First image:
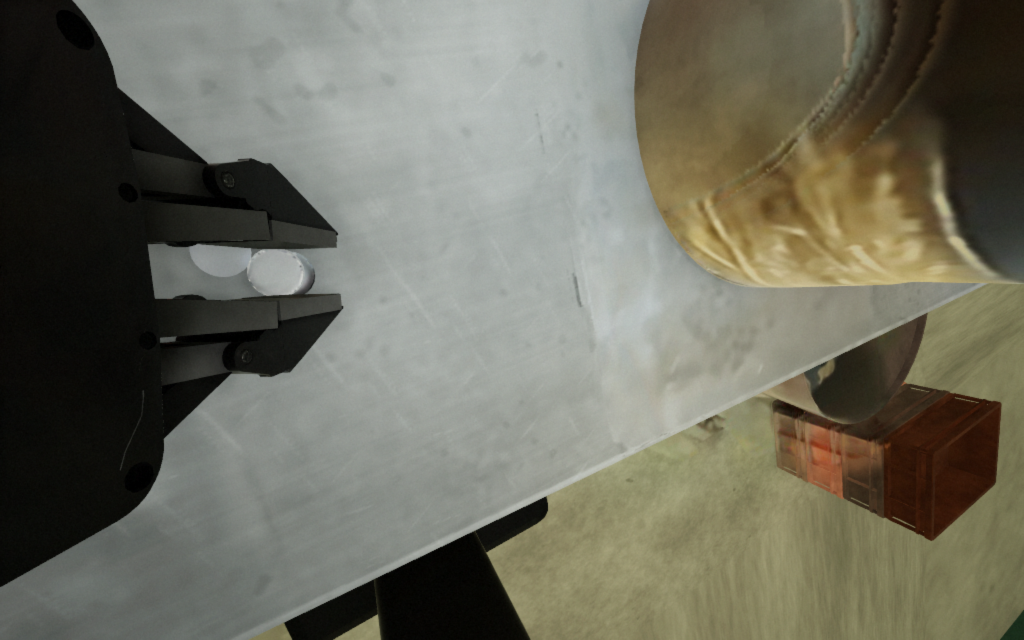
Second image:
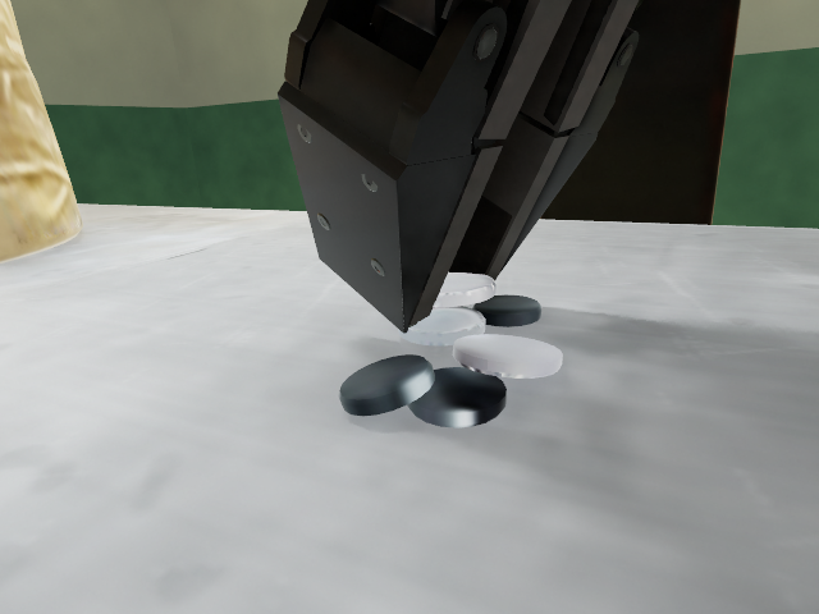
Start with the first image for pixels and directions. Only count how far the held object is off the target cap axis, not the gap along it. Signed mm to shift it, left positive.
-3.4 mm
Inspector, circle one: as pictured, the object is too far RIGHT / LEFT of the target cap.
Left
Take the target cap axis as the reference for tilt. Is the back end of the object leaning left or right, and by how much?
Right, 3°
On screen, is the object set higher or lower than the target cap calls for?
higher
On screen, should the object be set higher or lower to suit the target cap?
lower
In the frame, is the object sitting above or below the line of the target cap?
Above
